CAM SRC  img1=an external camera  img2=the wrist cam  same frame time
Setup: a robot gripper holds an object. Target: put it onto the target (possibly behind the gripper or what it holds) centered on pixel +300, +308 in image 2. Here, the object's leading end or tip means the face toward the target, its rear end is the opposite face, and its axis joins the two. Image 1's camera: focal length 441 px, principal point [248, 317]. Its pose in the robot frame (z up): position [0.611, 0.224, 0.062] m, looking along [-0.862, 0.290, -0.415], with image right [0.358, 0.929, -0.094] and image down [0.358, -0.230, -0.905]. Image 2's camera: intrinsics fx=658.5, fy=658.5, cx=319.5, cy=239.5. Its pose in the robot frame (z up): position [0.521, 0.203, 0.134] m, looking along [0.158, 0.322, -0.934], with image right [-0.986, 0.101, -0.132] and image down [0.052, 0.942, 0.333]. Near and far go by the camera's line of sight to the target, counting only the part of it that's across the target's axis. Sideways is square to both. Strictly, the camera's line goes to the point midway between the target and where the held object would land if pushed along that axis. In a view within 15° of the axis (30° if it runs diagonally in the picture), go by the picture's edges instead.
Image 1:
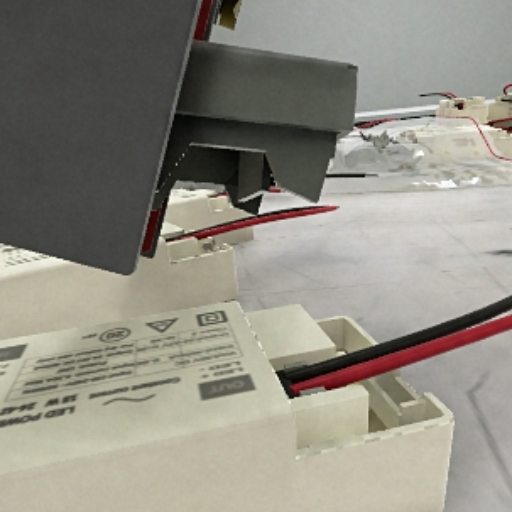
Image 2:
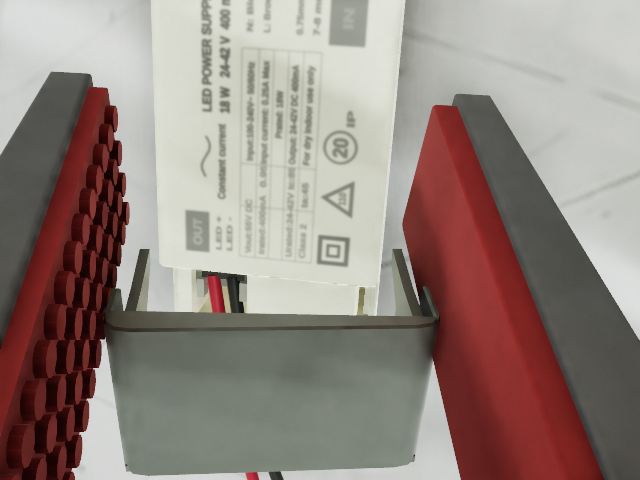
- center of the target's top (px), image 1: [283, 327]
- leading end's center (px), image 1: [214, 210]
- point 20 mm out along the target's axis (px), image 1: [276, 220]
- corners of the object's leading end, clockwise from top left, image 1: [139, 194], [319, 208], [256, 219], [146, 212]
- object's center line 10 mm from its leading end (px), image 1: [217, 144]
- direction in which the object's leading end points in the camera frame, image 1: [-0.06, 0.98, 0.17]
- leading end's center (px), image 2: [272, 312]
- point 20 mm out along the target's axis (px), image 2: [279, 363]
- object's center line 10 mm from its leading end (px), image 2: [273, 359]
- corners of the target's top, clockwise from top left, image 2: [246, 270], [356, 280], [352, 344], [246, 334]
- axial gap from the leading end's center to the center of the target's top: 23.1 mm
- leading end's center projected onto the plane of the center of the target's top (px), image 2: [298, 255]
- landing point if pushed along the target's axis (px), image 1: [230, 339]
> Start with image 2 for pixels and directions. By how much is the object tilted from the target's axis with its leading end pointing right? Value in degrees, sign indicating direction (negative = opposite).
-16
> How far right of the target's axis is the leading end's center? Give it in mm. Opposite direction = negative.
-4.0
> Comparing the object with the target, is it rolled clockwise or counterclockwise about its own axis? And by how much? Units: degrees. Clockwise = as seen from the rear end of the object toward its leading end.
clockwise, 1 degree
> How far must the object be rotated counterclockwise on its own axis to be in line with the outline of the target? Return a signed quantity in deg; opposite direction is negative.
1
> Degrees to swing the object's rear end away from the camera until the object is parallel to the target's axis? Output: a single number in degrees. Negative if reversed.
-7
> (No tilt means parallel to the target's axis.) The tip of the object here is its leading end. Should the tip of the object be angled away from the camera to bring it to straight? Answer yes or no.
yes
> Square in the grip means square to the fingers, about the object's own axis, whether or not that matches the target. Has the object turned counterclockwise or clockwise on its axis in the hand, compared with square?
counterclockwise
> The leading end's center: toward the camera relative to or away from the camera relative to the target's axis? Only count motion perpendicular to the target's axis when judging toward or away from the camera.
toward
